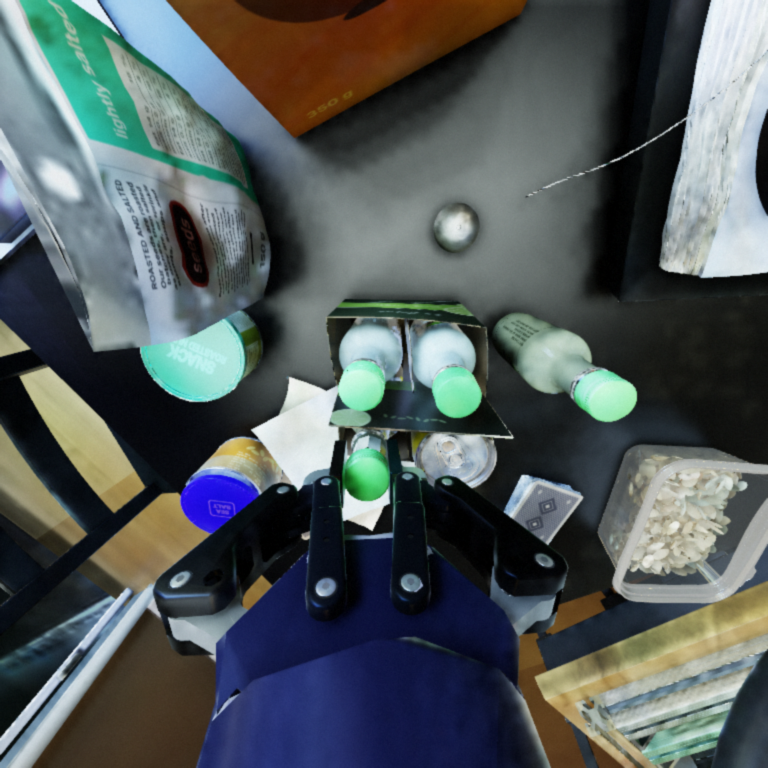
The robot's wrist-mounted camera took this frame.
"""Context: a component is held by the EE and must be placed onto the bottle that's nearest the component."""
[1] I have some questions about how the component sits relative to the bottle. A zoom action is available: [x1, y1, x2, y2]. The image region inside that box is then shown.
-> [320, 420, 420, 520]
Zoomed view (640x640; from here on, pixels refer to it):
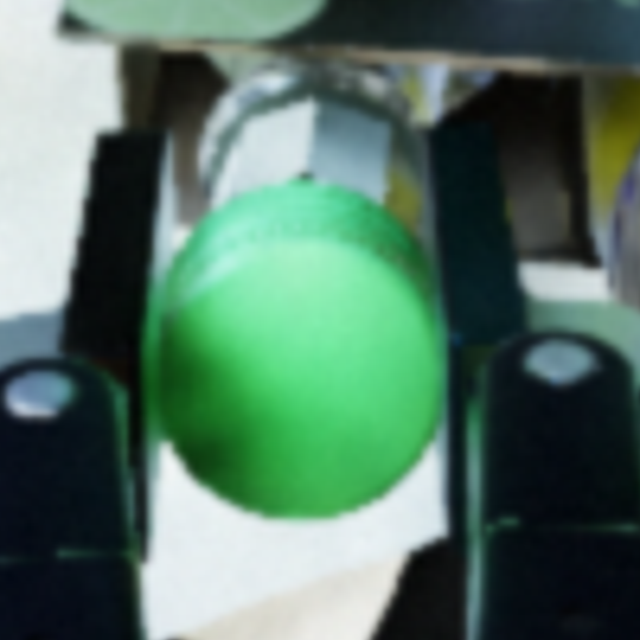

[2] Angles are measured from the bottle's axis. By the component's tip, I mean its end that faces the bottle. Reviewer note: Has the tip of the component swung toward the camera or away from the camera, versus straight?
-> The tip has swung 17° away from the camera.

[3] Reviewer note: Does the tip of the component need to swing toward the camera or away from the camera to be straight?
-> The tip needs to swing 17° toward the camera.

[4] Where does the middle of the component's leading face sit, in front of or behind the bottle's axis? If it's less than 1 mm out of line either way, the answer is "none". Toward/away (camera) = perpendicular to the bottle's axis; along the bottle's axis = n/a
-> none

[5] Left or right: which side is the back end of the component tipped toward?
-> Right

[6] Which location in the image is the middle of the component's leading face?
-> (300, 313)

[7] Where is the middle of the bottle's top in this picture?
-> (306, 264)

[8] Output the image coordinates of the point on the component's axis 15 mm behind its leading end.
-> (301, 375)

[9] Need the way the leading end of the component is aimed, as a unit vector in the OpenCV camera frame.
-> [-0.06, -0.09, 0.99]

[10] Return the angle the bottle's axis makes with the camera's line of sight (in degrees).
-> 35 deg

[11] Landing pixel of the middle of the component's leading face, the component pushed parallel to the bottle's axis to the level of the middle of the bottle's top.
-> (307, 264)

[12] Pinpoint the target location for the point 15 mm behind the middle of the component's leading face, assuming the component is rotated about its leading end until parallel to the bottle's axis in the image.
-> (282, 420)
